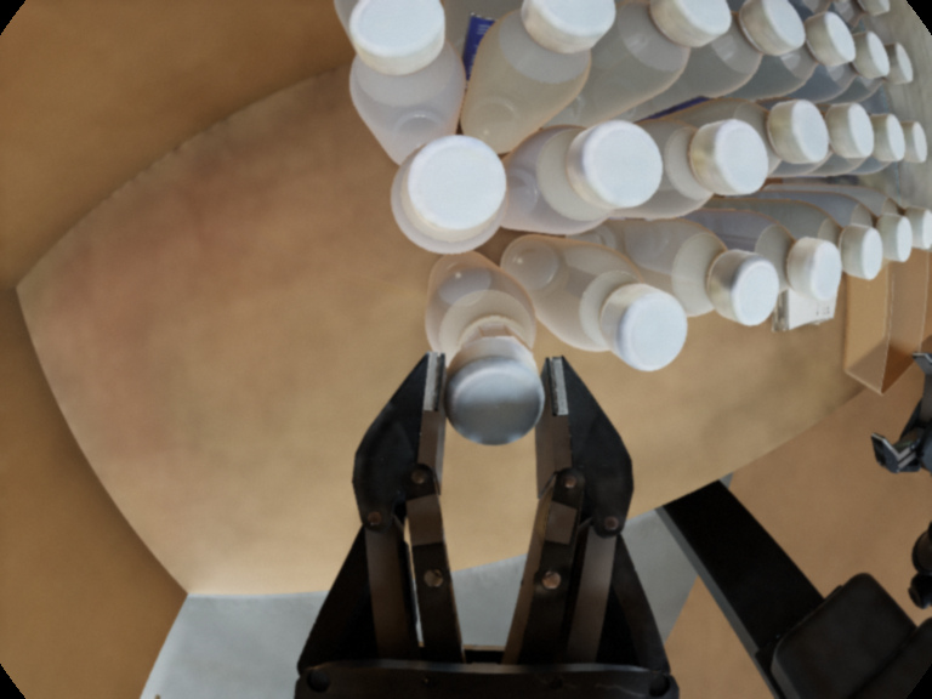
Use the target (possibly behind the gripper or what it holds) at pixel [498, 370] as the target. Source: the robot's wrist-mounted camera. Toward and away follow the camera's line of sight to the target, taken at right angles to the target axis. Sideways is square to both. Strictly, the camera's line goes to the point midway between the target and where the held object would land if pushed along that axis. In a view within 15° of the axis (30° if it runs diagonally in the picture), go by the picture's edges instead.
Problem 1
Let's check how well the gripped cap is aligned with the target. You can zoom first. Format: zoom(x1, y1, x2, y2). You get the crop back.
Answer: zoom(390, 290, 560, 460)
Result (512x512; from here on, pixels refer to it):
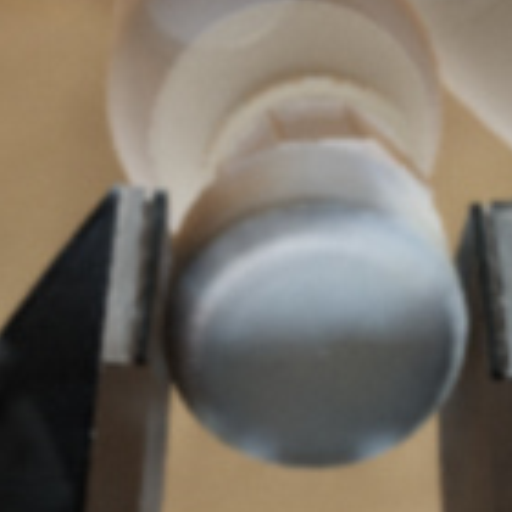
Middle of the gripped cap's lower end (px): [309, 273]
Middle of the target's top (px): [329, 241]
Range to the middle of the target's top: 13.9 cm
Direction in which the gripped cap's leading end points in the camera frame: [0.02, -0.37, 0.93]
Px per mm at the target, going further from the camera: 7.7
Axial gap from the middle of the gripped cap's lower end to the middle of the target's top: 5 mm
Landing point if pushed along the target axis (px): [304, 258]
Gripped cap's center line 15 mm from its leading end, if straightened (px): [329, 330]
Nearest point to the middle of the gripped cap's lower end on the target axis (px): [335, 255]
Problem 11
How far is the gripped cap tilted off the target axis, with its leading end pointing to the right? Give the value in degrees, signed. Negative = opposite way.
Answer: 6
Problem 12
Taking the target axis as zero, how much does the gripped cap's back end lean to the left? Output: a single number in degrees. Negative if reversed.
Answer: 6
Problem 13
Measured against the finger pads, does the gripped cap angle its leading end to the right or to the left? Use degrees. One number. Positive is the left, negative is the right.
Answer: 1
